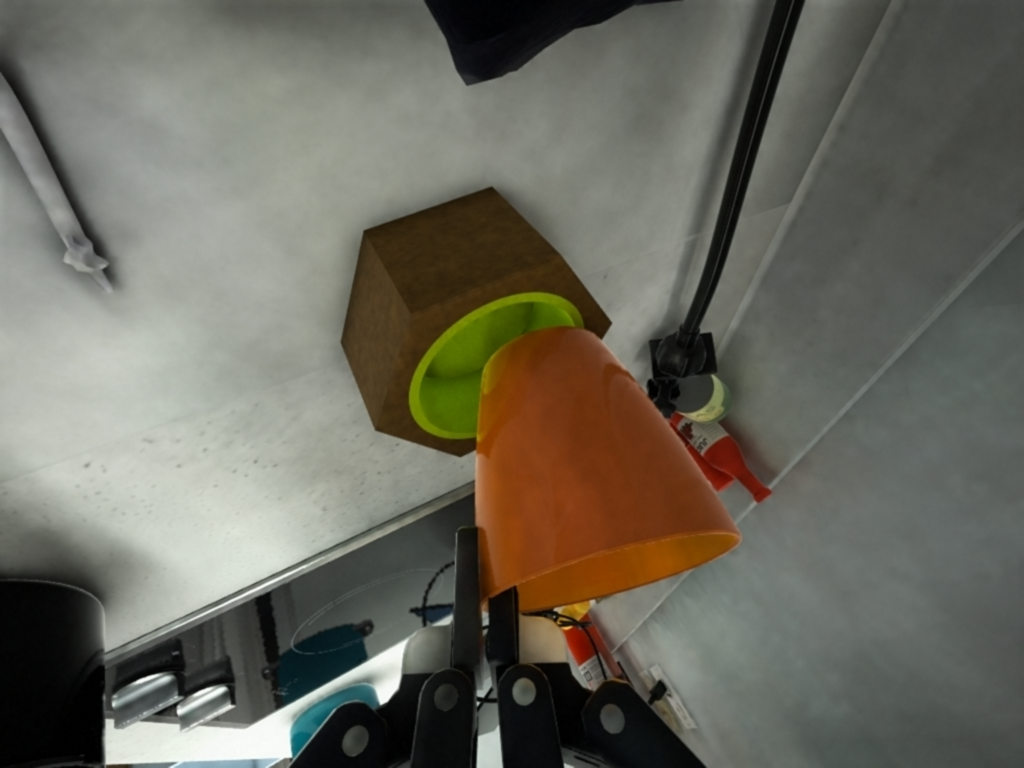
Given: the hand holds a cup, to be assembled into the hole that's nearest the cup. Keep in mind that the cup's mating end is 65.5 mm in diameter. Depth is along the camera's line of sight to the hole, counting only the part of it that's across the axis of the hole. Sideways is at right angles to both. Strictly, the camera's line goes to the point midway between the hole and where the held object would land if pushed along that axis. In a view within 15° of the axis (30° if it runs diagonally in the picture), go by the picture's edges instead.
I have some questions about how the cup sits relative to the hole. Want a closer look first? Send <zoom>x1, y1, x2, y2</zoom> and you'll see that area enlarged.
<zoom>160, 170, 720, 730</zoom>
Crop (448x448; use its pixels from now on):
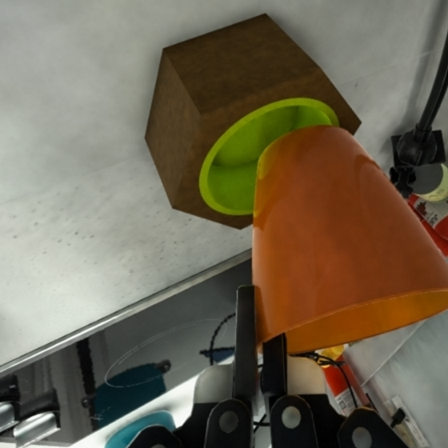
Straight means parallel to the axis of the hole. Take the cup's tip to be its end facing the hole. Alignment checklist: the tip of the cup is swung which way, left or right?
right
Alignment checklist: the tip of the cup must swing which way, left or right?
left
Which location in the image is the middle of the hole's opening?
[274, 163]
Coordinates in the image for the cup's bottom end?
[306, 157]
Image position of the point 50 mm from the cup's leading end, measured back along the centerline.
[336, 252]
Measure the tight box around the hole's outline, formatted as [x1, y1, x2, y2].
[207, 105, 333, 210]
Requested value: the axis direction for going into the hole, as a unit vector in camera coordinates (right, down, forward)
[-0.46, -0.68, 0.56]
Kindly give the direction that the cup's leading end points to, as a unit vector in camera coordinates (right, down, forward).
[-0.21, -0.81, 0.55]
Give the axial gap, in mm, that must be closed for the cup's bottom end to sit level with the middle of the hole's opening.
7.3 mm
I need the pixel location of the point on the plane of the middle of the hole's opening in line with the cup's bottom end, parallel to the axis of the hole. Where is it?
[299, 147]
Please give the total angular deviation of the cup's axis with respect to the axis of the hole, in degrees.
16.2°
